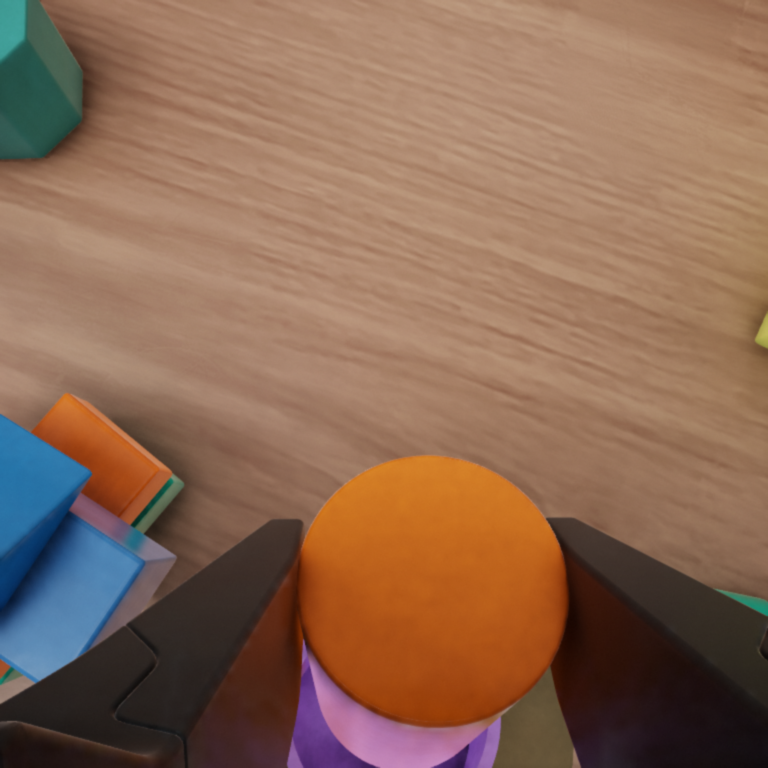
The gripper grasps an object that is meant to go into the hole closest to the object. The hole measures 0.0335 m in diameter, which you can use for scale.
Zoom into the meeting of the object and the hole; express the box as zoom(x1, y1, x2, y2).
zoom(190, 388, 570, 768)
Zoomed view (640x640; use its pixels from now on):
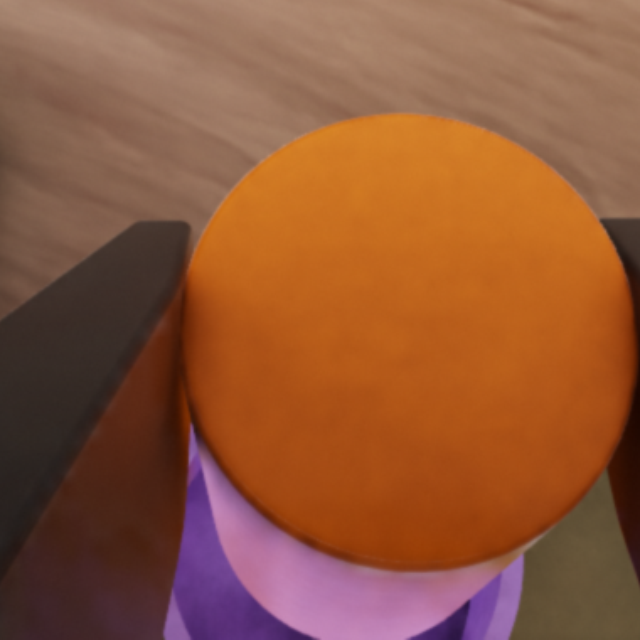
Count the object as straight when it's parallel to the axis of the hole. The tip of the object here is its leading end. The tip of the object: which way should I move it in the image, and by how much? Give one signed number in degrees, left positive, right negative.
5°
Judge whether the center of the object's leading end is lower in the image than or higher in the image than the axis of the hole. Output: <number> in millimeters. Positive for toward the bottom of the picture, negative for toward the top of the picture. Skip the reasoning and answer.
-4.5
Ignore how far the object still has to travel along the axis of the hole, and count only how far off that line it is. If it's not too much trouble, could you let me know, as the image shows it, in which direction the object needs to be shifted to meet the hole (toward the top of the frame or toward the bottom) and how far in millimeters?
Toward the bottom of the frame, 4.5 mm
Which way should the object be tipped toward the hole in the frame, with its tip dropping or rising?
dropping
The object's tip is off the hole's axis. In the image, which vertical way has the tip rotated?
Up
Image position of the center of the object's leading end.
[359, 485]
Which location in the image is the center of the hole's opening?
[337, 543]
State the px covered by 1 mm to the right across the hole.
9.9
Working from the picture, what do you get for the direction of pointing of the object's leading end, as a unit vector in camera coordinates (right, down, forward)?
[-0.03, 0.46, 0.89]
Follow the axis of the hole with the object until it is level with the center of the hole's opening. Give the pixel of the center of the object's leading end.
[351, 497]
